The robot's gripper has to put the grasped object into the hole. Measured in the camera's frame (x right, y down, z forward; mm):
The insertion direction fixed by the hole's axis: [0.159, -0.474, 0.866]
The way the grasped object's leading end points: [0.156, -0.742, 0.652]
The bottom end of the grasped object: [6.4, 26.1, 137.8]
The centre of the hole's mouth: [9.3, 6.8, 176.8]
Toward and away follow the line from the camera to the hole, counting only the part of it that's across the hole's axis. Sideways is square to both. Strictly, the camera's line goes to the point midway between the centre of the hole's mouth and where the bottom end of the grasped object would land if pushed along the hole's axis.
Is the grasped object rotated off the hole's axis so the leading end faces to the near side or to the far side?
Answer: Near side
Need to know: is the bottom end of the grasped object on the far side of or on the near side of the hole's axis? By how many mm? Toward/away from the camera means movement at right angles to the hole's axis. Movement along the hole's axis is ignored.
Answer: Near side, 2.4 mm
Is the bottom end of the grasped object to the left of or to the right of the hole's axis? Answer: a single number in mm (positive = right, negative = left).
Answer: 3.8
